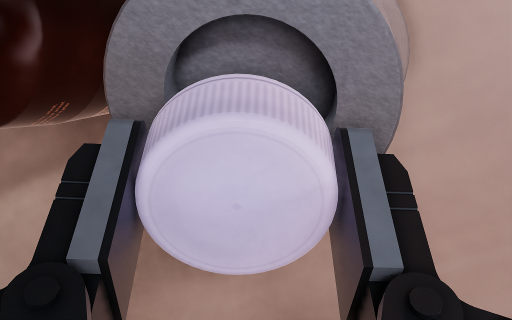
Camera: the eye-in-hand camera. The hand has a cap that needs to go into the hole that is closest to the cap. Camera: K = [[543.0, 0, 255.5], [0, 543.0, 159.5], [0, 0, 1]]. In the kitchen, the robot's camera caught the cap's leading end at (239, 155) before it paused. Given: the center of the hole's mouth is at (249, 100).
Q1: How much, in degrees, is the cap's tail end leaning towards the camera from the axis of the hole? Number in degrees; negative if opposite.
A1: -1

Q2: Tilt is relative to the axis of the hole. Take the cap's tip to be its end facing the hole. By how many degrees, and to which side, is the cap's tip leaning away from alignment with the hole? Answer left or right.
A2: 8 degrees, left

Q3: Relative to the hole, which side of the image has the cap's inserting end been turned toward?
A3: Left

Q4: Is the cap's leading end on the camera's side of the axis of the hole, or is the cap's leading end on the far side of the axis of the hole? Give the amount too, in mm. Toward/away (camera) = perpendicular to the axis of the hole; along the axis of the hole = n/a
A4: Far side, 6.2 mm
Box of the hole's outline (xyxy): [163, 14, 337, 174]
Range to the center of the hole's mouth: 13.4 cm
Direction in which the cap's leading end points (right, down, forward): [-0.01, -0.56, 0.83]
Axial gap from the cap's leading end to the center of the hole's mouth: 15.6 mm
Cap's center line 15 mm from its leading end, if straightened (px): (229, 192)
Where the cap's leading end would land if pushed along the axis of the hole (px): (248, 123)
